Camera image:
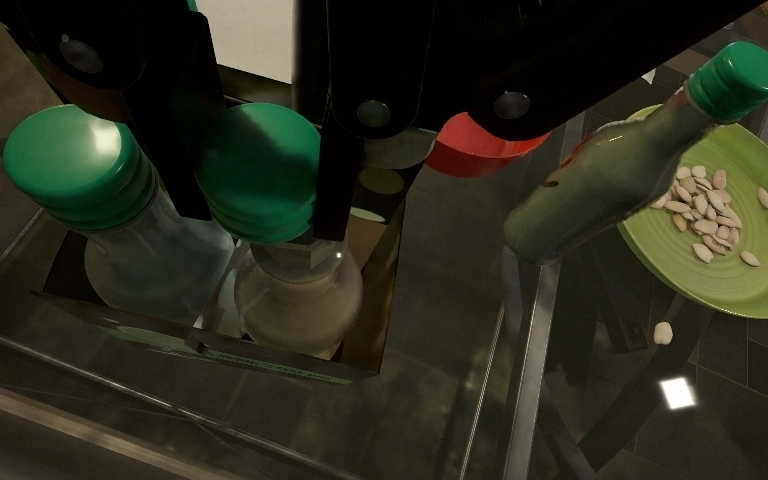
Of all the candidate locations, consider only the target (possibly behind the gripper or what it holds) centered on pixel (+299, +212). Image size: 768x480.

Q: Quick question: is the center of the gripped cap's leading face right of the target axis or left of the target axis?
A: left

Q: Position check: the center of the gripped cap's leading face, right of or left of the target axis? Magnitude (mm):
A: left, 6.8 mm

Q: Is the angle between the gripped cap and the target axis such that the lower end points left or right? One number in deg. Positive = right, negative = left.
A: 0

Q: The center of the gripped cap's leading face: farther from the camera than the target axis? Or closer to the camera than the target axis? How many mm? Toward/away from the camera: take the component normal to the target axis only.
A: farther, 3.4 mm

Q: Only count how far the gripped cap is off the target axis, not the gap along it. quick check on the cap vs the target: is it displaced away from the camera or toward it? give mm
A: away from the camera, 3.4 mm
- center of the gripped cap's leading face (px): (268, 193)
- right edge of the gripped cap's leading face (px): (324, 190)
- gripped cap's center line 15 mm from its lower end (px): (262, 156)
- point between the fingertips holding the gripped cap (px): (271, 197)
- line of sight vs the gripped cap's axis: 28°
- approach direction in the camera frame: [-0.18, 0.38, 0.91]
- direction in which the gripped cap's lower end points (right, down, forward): [-0.18, 0.37, 0.91]
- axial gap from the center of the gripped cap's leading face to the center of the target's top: 3.8 mm
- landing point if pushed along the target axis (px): (269, 201)
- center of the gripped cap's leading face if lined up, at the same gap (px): (299, 204)
